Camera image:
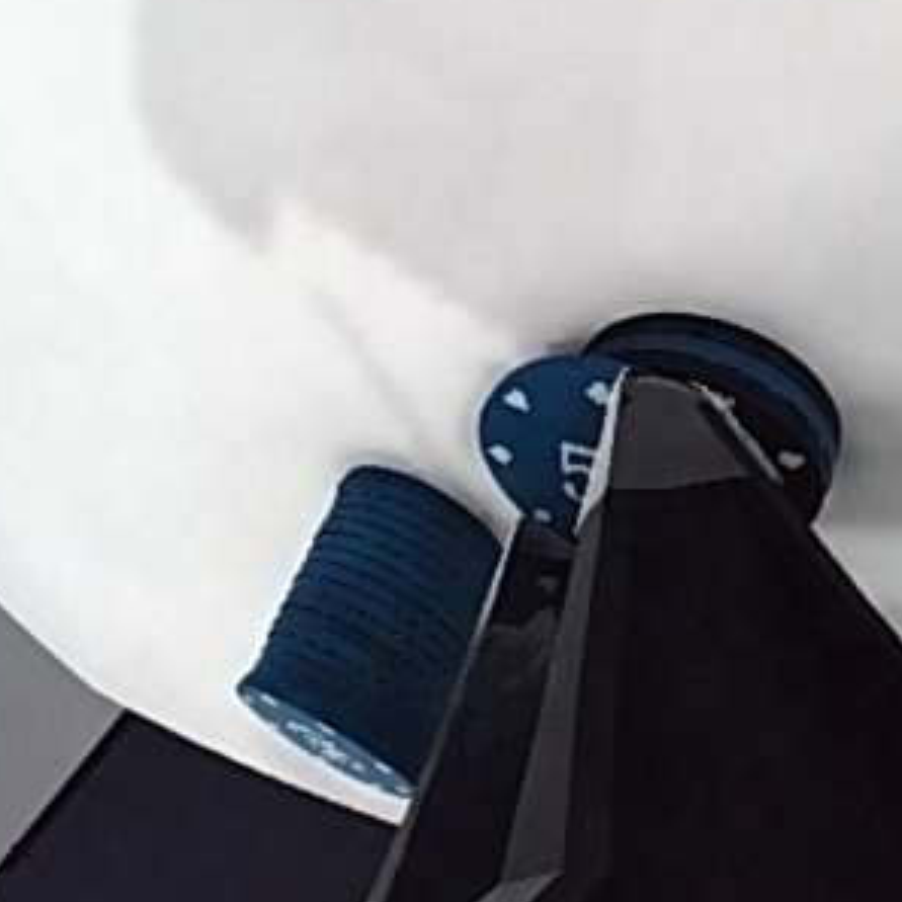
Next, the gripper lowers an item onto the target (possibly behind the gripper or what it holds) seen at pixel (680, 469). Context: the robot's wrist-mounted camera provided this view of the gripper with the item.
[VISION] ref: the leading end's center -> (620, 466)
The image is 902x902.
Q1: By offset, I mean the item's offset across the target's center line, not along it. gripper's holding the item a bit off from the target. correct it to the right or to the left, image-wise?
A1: to the right

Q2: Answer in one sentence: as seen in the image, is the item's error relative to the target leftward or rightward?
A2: Its error is leftward.

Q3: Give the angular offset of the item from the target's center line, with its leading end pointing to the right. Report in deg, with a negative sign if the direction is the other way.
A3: 1

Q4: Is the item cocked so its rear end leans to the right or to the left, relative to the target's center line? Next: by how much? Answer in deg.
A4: Left, 1°

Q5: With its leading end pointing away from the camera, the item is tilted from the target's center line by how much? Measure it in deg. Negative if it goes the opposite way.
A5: 3

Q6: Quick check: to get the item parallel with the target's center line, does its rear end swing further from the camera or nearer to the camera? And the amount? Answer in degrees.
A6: Further, 3°

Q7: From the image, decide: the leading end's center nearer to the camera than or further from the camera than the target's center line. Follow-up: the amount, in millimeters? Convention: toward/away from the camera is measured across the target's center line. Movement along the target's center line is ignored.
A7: Nearer, 0.9 mm
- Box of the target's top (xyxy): [546, 367, 823, 551]
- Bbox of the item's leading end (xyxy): [488, 355, 764, 559]
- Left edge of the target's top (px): (547, 410)
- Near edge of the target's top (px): (722, 384)
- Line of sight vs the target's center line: 55°
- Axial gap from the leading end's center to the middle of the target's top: 3.9 mm
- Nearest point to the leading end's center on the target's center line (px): (670, 492)
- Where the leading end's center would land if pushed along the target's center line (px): (631, 444)
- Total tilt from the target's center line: 4°
